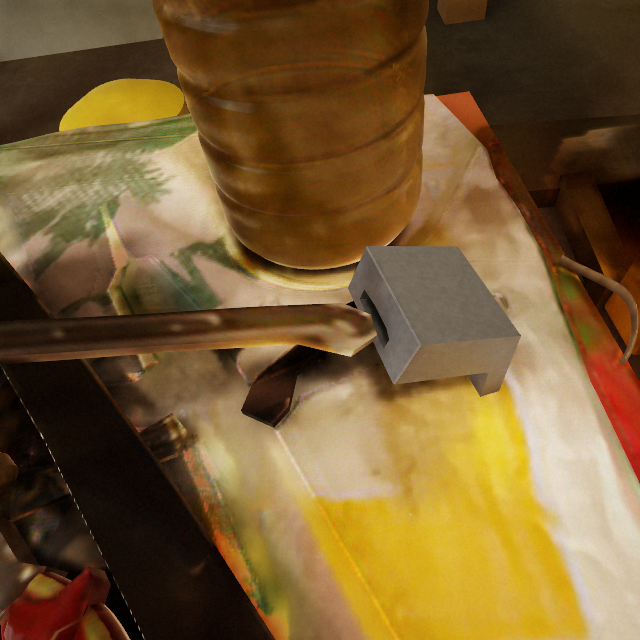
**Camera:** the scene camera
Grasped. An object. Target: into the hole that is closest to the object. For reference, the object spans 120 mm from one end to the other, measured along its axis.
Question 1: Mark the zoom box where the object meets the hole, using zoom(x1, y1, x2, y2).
zoom(150, 150, 460, 460)
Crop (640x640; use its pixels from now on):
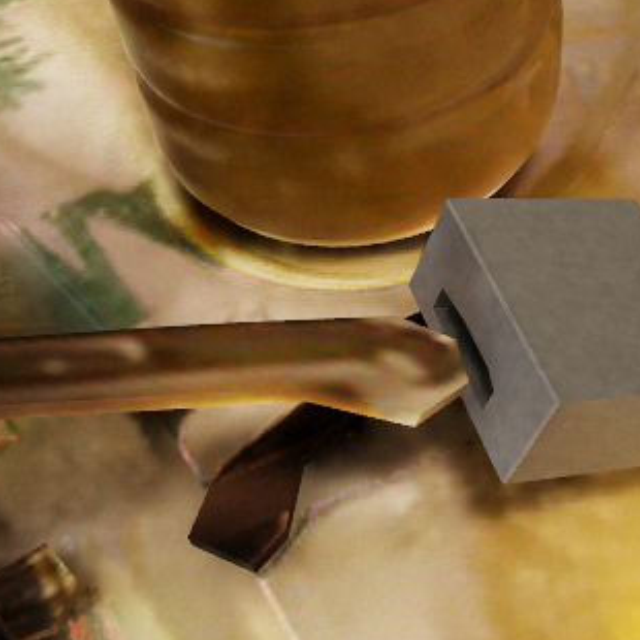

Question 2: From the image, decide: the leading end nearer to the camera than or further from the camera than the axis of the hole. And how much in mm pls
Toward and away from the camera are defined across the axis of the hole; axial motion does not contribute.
1.3 mm nearer

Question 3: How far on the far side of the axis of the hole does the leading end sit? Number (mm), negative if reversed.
-1.3
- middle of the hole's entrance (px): (463, 344)
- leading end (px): (462, 363)
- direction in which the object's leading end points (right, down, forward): [0.91, -0.06, 0.41]
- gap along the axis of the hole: 1.2 mm
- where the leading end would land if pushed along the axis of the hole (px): (469, 362)
